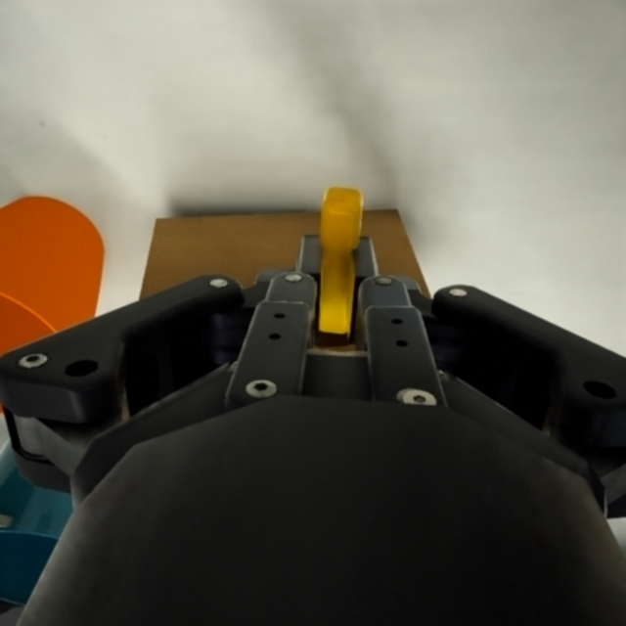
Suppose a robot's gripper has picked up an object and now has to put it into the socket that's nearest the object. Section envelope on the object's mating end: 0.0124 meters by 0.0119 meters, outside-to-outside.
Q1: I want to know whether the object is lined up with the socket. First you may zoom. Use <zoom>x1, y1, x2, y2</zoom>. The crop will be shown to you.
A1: <zoom>270, 220, 420, 370</zoom>
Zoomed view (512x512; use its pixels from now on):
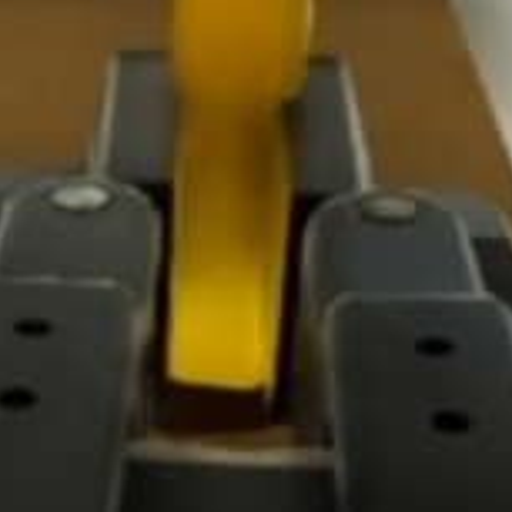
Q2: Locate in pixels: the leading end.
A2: x=218, y=357
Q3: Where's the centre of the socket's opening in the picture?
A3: x=212, y=387
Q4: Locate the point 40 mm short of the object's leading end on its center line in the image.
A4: x=239, y=40
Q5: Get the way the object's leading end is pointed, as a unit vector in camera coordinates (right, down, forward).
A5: [-0.02, 0.73, 0.68]
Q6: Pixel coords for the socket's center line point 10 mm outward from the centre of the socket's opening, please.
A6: x=215, y=315
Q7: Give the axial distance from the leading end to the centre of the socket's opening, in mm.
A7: 2 mm
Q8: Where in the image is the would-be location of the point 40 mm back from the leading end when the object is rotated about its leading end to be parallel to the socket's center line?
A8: x=234, y=34
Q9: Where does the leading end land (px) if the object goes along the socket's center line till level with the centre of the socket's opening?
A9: x=218, y=368
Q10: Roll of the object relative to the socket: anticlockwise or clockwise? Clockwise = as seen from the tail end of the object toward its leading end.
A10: clockwise
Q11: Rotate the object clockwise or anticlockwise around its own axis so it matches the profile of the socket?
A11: anticlockwise
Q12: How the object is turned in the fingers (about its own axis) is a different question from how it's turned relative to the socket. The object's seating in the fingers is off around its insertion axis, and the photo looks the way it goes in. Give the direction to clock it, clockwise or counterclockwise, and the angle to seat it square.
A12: counterclockwise, 5°
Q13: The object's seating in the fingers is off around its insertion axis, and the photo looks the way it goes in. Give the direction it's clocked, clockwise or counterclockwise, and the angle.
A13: clockwise, 5°
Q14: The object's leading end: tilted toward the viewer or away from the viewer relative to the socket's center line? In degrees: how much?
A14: away, 1°
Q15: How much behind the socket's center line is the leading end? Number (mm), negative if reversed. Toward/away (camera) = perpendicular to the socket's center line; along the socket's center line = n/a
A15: 3
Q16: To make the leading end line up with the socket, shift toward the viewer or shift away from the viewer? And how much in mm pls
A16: toward, 3 mm
